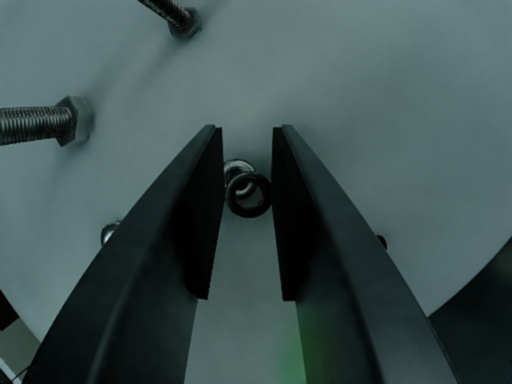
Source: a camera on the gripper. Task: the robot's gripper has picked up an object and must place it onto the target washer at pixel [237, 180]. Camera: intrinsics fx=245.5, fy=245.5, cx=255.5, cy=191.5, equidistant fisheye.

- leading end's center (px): [248, 194]
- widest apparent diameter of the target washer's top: 42 px
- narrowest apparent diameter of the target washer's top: 39 px
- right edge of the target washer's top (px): [258, 180]
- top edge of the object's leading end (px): [248, 170]
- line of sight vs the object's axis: 15 degrees
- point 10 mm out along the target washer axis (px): [231, 184]
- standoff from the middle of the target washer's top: 14.5 mm
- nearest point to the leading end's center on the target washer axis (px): [228, 187]
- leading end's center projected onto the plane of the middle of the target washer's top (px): [255, 186]
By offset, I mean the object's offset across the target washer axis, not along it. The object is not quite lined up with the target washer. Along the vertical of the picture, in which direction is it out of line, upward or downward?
Downward
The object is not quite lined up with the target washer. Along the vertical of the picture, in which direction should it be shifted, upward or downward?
Upward
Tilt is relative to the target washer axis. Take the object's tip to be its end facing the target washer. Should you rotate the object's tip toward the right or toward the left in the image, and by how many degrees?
Toward the right, 10°
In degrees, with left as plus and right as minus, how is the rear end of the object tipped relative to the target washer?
-10°
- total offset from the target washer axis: 8.9 mm
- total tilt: 10 degrees
